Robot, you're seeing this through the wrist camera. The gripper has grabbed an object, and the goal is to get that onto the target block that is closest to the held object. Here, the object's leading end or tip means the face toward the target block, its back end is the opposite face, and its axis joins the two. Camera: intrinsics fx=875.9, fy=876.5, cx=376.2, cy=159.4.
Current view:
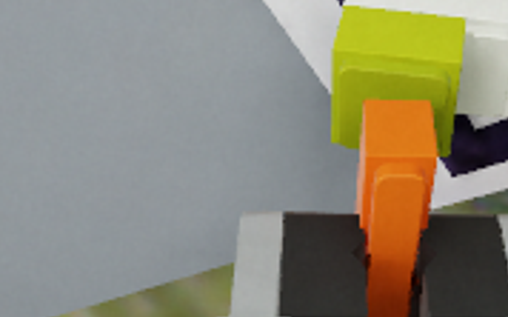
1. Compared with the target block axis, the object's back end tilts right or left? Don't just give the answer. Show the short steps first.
Leading end at (387, 196)
10 mm back along its center line: (390, 256)
If it were straight, that would be at (377, 256)
The difference has a component of 13.5 px right
At about 8.4 px/mm, that's 13.5 / 8.4 = 1.6 mm
Its back end leans asin(1.6 / 10) = 9° that way, so its leading end points left
Answer: right
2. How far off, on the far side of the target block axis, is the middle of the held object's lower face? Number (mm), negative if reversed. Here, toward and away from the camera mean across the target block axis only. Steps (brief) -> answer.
Leading end at (387, 196), target block at (391, 115)
Gap along the axis ≈ 5.4 mm
Pushed straight on, it lands at (392, 167)
Its miss has a component of 50.8 px away from the camera
Scale that way ≈ 5.73 px/mm
Offset = 50.8 / 5.73 = 8.9 mm
Answer: +8.9
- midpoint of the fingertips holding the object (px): (385, 239)
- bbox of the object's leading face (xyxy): [350, 98, 431, 276]
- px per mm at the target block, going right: 8.0
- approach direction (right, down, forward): [0.13, -0.68, 0.72]
